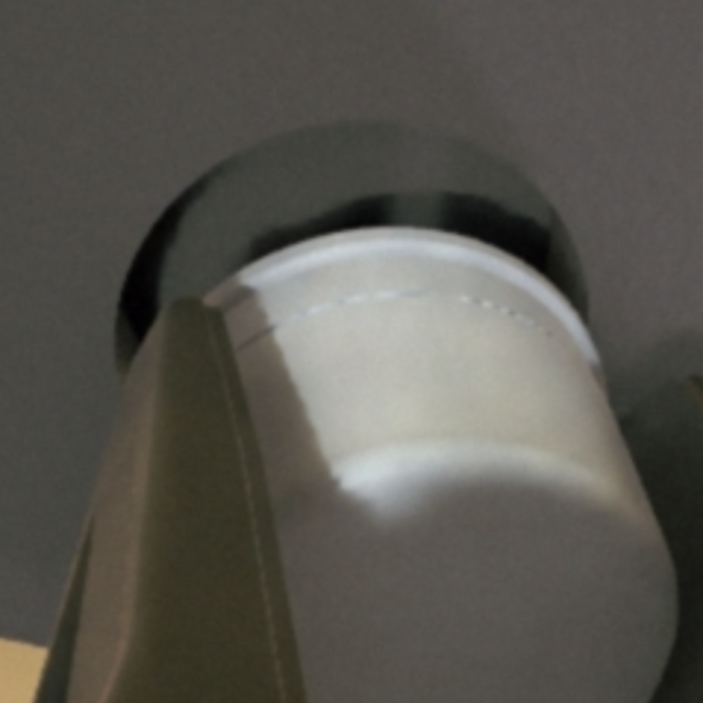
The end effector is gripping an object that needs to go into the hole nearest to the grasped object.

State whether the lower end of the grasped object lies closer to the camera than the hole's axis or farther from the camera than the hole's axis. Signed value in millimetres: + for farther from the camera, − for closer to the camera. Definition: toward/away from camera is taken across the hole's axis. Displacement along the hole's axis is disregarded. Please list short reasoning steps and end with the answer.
Leading end at (373, 424), hole at (356, 339)
Gap along the axis ≈ 6.1 mm
Pushed straight in, it lands at (363, 380)
Its miss has a component of 41.5 px farther from the camera
Scale that way ≈ 12.24 px/mm
Offset = 41.5 / 12.24 = 3.4 mm
=> 3.4

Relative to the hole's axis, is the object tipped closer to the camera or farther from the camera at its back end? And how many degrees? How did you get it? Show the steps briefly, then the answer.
If it were straight, the object would be seen about 32° from end-on
It's seen about 38° from end-on
Its back end leans 38 - 32 = 6° farther from the camera, so its leading end points closer to the camera
=> Farther, 6°
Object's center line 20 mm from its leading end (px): (418, 623)
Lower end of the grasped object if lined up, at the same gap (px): (366, 382)
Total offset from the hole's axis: 3.4 mm
